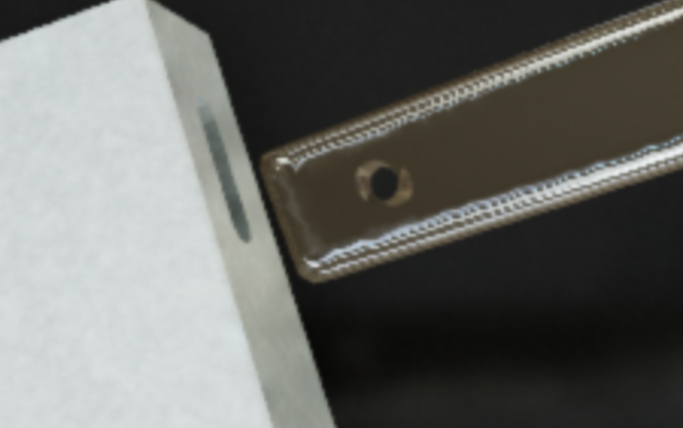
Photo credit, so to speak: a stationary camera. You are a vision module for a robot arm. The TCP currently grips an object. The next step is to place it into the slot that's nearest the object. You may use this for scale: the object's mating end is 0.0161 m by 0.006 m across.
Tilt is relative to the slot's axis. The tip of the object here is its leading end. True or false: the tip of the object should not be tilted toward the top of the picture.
False

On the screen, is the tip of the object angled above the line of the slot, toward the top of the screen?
No

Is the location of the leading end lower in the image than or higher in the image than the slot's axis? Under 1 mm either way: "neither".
Lower

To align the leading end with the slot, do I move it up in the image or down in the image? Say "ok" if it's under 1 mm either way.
Up

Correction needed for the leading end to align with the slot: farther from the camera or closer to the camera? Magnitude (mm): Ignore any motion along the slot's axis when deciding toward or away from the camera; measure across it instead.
Closer, 11.2 mm

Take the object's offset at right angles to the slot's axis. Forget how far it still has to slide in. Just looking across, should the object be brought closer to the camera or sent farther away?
closer

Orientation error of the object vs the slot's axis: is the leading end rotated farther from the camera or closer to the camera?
Farther

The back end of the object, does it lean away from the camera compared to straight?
No
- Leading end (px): [280, 220]
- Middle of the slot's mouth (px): [223, 168]
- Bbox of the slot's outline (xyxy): [196, 96, 250, 243]
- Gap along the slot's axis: 1.9 mm
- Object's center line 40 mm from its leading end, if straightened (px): [627, 121]
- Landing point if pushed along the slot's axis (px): [265, 224]
